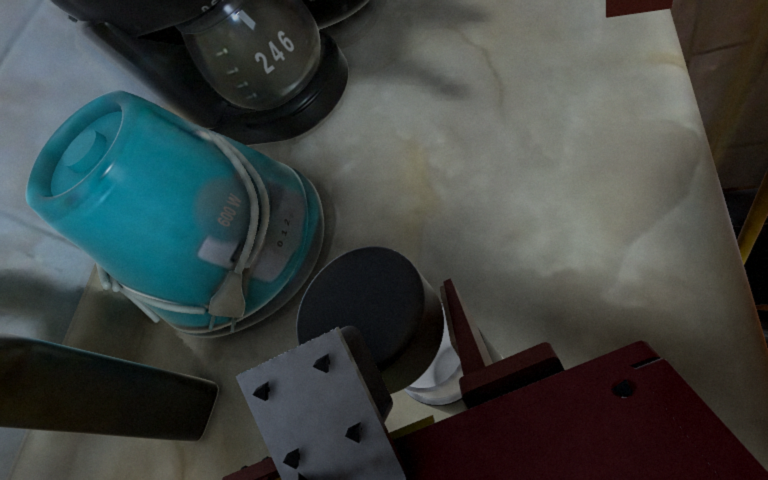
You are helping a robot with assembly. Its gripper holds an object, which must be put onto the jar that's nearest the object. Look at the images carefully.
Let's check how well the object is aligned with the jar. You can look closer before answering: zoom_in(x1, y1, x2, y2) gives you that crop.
zoom_in(250, 210, 480, 440)
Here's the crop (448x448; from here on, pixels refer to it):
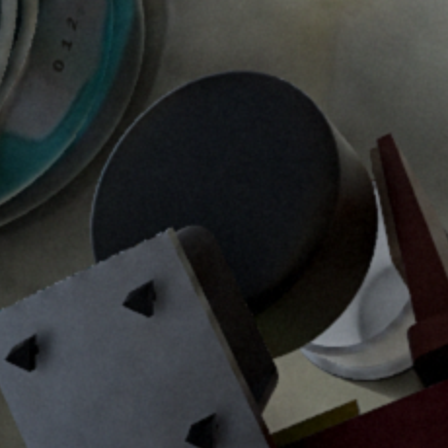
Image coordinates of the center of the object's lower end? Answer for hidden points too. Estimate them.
[258, 233]
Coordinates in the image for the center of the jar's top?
[335, 260]
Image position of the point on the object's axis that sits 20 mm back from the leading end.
[211, 194]
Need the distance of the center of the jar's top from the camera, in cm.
20.2 cm
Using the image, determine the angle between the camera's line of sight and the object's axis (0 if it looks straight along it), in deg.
33°
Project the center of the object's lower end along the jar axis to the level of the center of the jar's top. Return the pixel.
[318, 272]
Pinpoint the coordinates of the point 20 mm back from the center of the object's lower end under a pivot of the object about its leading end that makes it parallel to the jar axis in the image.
[213, 203]
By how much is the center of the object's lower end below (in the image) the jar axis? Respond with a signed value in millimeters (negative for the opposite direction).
2
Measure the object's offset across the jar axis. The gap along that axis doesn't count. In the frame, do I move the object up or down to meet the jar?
up
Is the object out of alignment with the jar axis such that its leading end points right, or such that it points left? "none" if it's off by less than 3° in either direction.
none
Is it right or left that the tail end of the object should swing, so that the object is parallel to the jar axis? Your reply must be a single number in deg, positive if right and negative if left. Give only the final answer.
2
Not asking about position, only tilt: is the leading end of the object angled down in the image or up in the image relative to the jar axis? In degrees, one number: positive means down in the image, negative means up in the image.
5
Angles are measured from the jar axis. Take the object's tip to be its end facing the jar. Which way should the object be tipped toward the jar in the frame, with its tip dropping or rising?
rising
